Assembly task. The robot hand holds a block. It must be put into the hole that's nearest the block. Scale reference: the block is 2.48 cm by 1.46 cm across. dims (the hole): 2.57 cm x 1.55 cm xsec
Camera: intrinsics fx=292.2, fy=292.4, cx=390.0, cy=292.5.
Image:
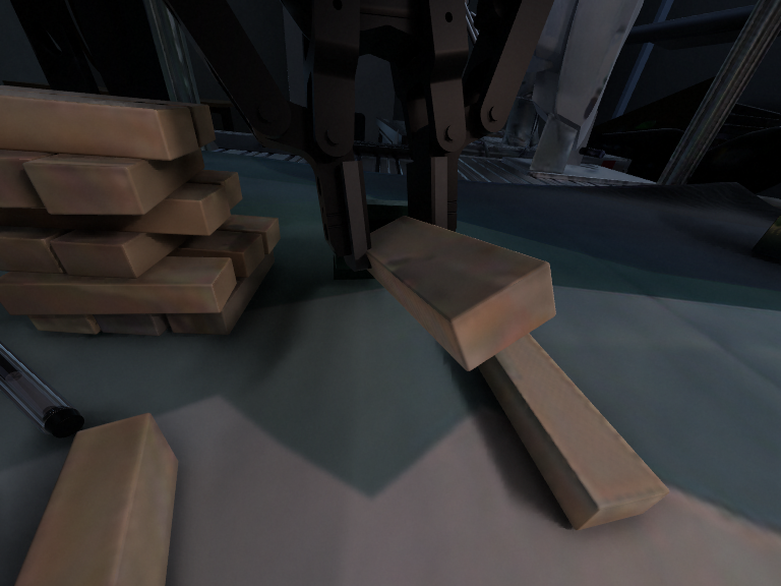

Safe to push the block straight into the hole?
No. Swing the block's rear end 8° to the left, pivoting on its leading end. Twist it 27° clockwise, as seen from its rear end. Then slide it straight in.
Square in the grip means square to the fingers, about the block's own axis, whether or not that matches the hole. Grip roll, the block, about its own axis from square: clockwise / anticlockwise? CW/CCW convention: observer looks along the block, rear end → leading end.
Anticlockwise
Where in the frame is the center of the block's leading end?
[385, 243]
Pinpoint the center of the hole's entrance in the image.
[376, 235]
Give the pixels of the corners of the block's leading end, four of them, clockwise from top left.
[353, 241], [404, 214], [415, 244], [367, 271]
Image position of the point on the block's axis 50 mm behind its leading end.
[446, 280]
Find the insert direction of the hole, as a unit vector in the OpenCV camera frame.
[-0.22, -0.36, 0.91]
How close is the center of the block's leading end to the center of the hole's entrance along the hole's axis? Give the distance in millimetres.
Hard to tell from nearly end-on: roughly 9 to 24 mm. A side view would settle it.
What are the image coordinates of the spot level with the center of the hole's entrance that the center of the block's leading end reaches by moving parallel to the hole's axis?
[377, 234]
